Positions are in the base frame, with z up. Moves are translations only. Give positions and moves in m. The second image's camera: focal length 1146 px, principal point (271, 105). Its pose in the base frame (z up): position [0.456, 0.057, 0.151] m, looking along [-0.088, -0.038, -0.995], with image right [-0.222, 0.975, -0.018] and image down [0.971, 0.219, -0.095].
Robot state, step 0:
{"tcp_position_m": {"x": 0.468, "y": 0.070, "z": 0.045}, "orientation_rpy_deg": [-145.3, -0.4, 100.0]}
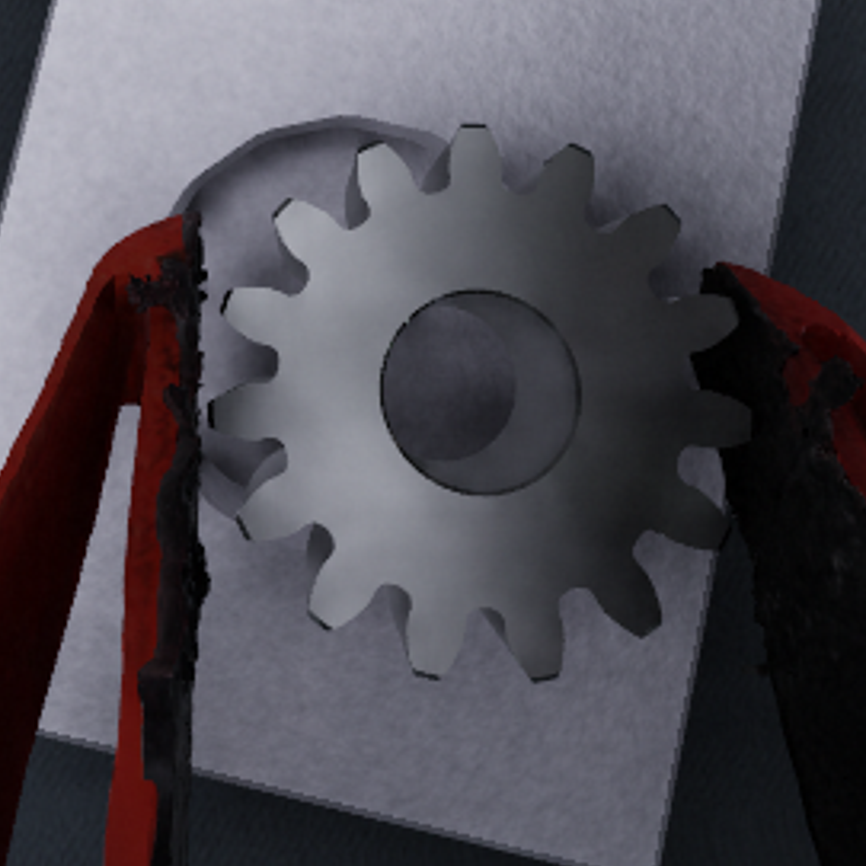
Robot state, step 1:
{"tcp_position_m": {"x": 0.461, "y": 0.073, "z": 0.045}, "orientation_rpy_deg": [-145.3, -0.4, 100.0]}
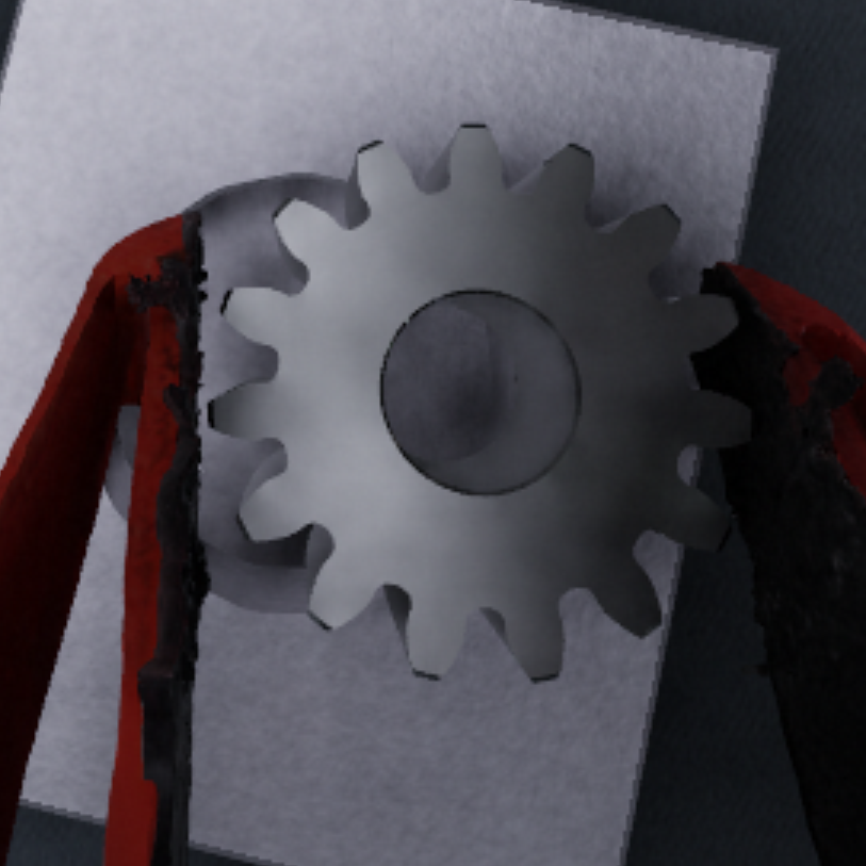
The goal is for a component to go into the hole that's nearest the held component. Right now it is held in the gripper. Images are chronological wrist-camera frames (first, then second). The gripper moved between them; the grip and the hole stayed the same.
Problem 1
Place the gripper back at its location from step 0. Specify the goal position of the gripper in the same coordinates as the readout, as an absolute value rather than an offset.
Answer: {"x": 0.468, "y": 0.070, "z": 0.045}

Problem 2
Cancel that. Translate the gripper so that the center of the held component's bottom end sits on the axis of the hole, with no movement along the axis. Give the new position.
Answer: {"x": 0.466, "y": 0.060, "z": 0.045}
